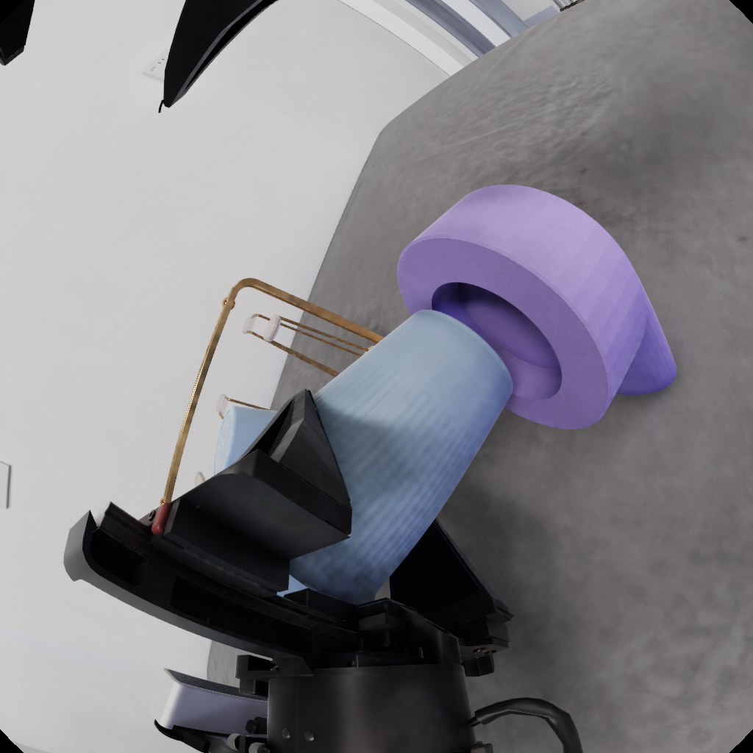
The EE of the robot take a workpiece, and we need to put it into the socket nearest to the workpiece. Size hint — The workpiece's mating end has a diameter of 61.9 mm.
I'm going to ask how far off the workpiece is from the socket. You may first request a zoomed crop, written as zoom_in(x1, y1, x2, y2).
zoom_in(260, 160, 610, 510)
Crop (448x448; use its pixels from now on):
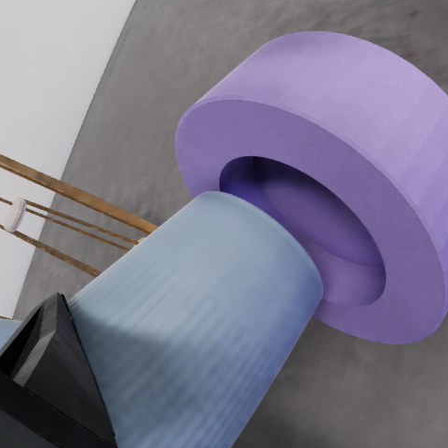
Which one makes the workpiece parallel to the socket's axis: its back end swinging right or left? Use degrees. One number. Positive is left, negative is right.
1
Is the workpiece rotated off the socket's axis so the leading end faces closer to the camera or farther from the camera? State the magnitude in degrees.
1 degree closer
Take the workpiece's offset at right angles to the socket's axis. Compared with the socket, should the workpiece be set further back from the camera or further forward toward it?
Further forward
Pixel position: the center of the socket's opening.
(297, 237)
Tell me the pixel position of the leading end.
(258, 249)
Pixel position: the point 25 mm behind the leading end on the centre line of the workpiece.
(214, 300)
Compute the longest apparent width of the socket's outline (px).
203
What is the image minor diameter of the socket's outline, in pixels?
95
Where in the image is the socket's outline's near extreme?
(336, 195)
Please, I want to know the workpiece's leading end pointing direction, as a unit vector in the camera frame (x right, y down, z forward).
[0.67, -0.73, 0.17]
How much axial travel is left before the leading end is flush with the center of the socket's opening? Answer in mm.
1 mm
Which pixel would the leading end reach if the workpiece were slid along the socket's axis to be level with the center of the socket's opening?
(260, 246)
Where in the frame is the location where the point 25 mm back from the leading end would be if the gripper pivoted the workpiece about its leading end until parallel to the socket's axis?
(213, 299)
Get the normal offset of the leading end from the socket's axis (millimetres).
26
